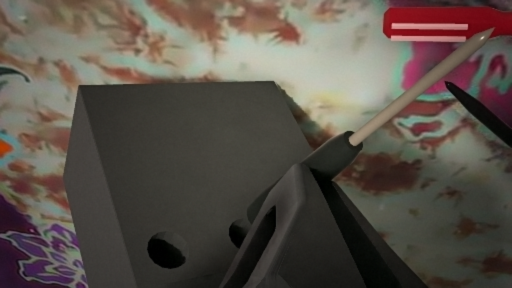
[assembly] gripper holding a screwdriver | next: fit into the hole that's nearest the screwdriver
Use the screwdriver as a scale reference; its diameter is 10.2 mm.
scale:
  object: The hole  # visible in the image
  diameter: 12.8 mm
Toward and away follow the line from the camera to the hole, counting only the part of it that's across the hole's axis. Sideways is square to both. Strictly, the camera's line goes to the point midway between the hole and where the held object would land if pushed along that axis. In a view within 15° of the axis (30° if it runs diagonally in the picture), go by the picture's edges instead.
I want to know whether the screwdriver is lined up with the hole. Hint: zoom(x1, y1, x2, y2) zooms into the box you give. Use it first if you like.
zoom(200, 180, 300, 280)
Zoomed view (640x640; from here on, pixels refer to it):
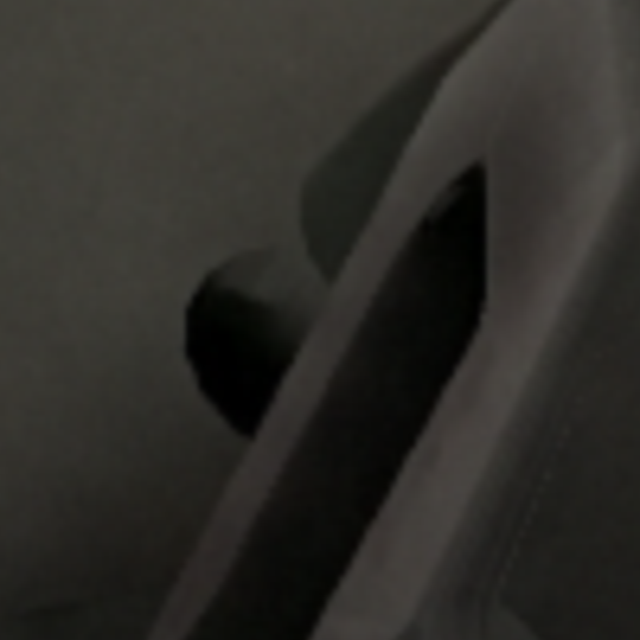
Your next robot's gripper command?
Swing the screwdriver's rear end 12 degrees left and 3 degrees away from the camera, pivoting on its leading end. Move the screwdriver 2 mm away from the camera. Then push it straight in.
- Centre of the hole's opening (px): (303, 352)
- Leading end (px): (365, 246)
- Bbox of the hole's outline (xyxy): [184, 247, 420, 462]
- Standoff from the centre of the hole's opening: 12 mm
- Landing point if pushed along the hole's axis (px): (284, 375)
